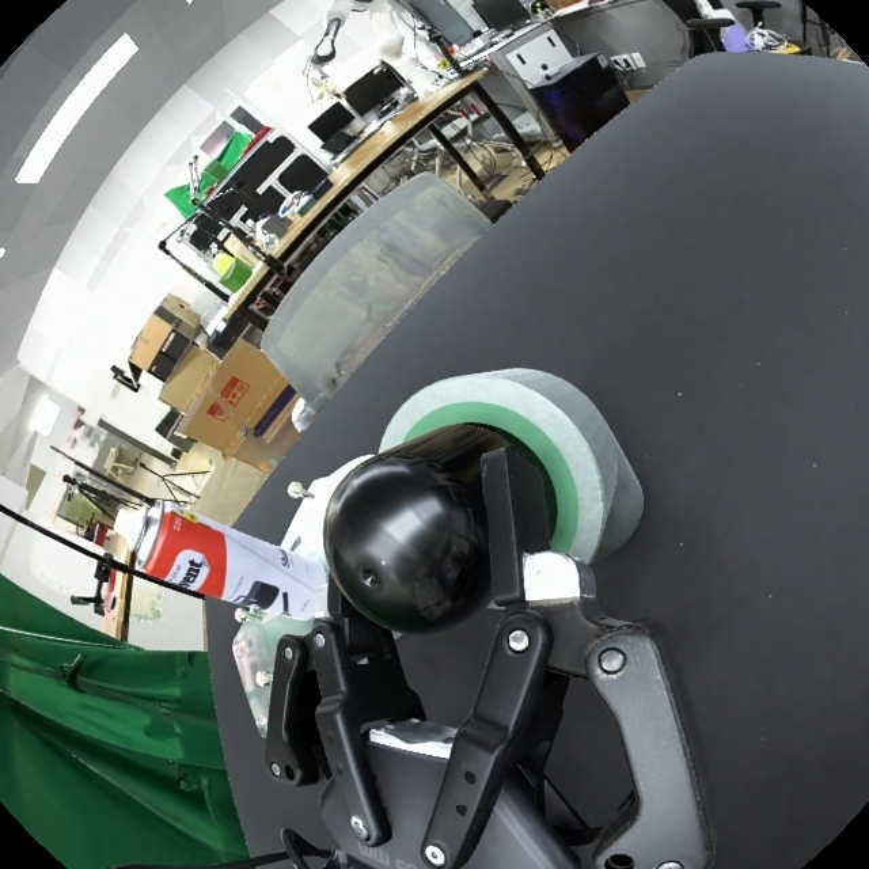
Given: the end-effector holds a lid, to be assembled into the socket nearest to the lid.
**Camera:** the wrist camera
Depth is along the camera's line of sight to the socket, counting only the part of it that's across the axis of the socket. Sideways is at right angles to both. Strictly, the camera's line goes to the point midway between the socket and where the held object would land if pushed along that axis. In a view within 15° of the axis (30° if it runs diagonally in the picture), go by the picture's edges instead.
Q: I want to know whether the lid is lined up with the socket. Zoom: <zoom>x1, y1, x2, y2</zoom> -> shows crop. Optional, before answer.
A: <zoom>270, 280, 570, 580</zoom>
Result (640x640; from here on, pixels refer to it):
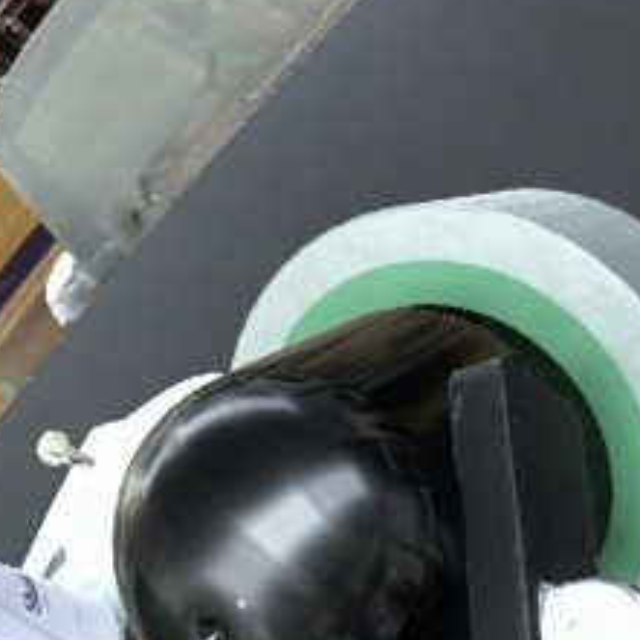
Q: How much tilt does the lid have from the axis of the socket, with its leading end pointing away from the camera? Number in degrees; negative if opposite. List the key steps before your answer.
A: If it were straight, the lid would be seen about 34° from end-on
It's seen about 33° from end-on
Its rear end leans 34 - 33 = 1° nearer to the camera, so its leading end points further from the camera
Answer: +1
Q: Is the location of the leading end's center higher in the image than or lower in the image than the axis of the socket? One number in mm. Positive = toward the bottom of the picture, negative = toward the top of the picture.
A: -3.1
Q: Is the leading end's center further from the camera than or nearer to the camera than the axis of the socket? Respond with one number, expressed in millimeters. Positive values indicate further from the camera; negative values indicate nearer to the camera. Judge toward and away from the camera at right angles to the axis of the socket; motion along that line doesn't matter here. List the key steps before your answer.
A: Leading end at (416, 472), socket at (439, 479)
Gap along the axis ≈ 3.0 mm
Pushed straight in, it lands at (424, 466)
Its miss has a component of 3.7 px further from the camera
Scale that way ≈ 5.18 px/mm
Offset = 3.7 / 5.18 = 0.7 mm
Answer: +0.7
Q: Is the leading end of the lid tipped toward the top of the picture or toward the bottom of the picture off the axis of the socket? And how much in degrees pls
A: 1 degree up
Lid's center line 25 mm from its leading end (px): (338, 536)
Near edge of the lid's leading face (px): (535, 372)
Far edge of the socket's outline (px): (334, 560)
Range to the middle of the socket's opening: 13.6 cm
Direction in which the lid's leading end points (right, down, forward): [0.49, -0.20, 0.85]
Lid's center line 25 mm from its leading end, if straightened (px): (335, 534)
